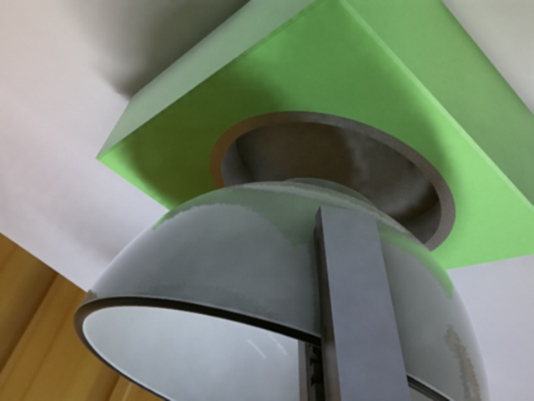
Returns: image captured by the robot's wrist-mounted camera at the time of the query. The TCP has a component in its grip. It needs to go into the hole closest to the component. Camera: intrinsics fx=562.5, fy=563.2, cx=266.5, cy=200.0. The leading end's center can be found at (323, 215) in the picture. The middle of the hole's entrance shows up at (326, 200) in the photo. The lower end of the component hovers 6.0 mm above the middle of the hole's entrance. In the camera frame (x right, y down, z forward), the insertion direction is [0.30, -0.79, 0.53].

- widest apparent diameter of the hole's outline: 226 px
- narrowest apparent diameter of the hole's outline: 127 px
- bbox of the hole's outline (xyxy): [222, 121, 441, 259]
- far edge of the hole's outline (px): (310, 251)
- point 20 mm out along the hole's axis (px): (311, 250)
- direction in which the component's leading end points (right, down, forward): [0.29, -0.80, 0.53]
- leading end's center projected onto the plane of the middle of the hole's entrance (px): (327, 200)
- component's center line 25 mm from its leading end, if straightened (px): (303, 280)
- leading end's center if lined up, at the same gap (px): (321, 214)
